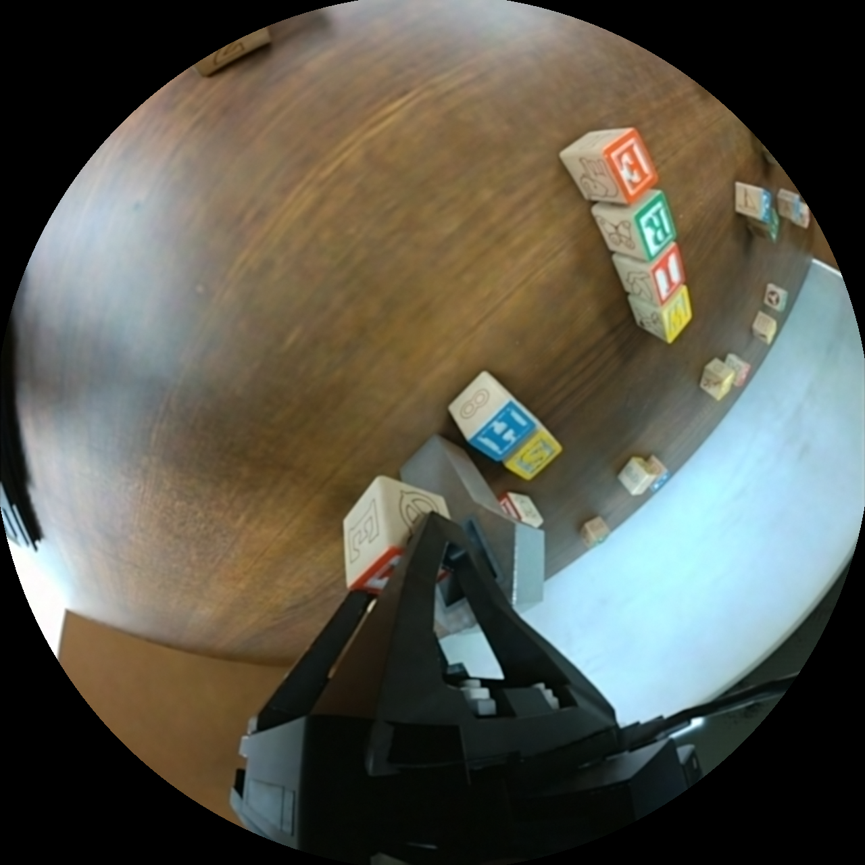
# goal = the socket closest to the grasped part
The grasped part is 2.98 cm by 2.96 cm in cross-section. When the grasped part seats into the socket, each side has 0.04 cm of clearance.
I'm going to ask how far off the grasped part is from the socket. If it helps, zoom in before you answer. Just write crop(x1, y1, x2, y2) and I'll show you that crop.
crop(340, 440, 570, 670)
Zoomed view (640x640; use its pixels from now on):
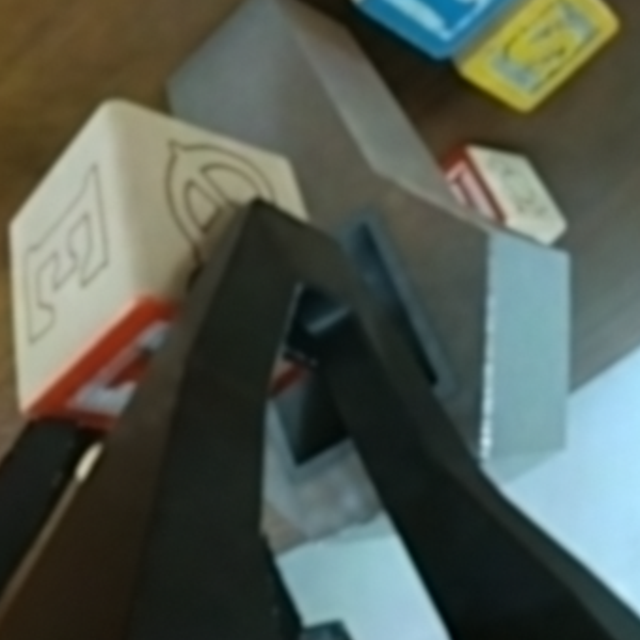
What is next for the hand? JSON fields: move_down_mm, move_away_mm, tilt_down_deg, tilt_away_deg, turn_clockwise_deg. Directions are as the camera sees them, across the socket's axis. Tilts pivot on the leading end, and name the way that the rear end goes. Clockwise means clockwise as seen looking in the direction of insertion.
{"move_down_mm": 4.7, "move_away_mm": 5.1, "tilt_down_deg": 1, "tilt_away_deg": -8, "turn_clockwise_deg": 0}
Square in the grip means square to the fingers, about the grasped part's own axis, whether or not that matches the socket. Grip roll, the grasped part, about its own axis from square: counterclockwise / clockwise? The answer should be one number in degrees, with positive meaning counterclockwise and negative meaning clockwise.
1
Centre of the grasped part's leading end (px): [254, 302]
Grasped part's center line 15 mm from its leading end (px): [162, 282]
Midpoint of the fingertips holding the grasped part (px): [206, 297]
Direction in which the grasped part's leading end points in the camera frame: [0.78, 0.38, 0.50]
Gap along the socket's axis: 24.2 mm
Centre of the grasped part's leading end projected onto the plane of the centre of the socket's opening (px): [360, 322]
